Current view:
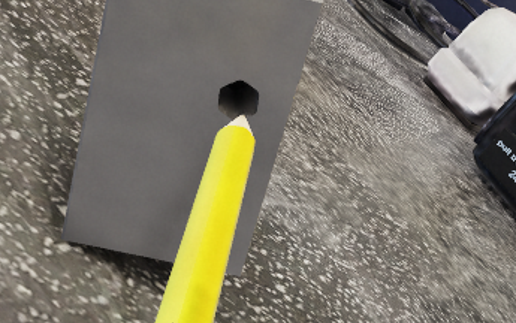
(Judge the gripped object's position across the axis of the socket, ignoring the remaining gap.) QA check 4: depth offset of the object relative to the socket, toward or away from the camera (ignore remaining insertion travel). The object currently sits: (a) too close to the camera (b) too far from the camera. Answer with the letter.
a
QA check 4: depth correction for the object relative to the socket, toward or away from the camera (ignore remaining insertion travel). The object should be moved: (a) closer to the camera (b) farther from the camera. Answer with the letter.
b
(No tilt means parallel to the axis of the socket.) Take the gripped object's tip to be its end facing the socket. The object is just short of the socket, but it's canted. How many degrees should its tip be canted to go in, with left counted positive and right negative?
+7°
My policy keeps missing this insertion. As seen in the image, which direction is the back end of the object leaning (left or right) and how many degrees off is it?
Left, 7 degrees
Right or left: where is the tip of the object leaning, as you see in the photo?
right
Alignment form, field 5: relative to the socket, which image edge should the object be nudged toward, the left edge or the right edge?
Left edge
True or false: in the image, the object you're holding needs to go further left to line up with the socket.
True
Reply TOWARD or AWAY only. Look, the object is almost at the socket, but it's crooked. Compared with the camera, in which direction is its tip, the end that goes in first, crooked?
AWAY
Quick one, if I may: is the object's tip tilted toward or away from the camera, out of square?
Away
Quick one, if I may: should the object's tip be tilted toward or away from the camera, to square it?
Toward
